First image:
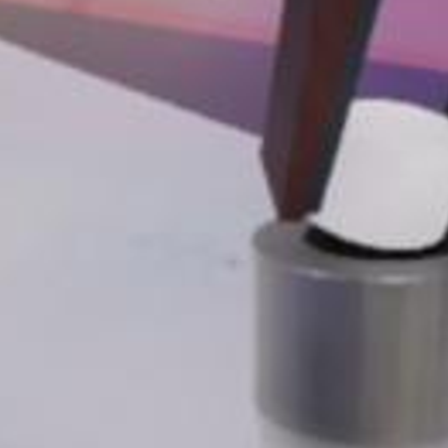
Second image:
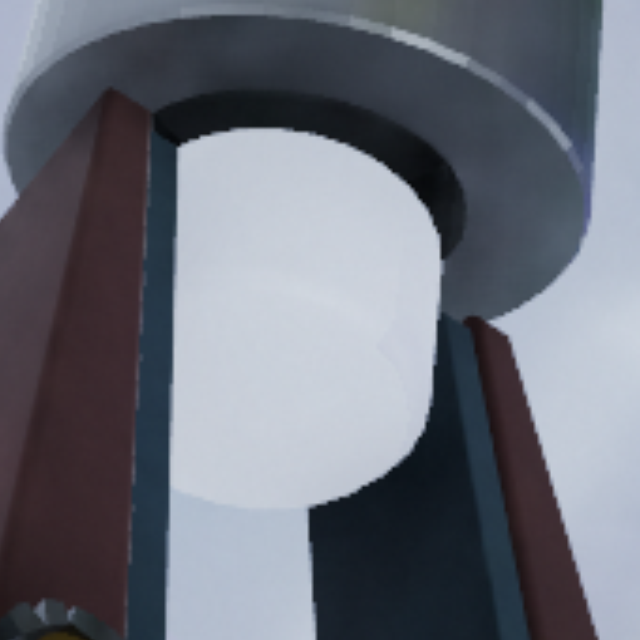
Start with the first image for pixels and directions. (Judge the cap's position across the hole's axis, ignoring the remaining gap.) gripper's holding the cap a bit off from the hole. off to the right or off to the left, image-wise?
to the left
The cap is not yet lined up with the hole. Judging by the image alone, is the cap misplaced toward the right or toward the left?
Toward the left
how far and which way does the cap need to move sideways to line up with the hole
2.0 mm right
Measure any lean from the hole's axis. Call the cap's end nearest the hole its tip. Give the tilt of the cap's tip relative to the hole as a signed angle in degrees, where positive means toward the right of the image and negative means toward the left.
-11°
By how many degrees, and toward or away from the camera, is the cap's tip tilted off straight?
10 degrees, away from the camera.
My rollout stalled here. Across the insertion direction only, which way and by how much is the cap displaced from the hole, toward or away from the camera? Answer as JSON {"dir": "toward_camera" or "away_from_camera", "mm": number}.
{"dir": "away_from_camera", "mm": 2.2}
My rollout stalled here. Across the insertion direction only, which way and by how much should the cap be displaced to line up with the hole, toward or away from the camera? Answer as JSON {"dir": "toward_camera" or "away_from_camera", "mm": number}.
{"dir": "toward_camera", "mm": 2.2}
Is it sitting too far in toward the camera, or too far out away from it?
Too far out away from it
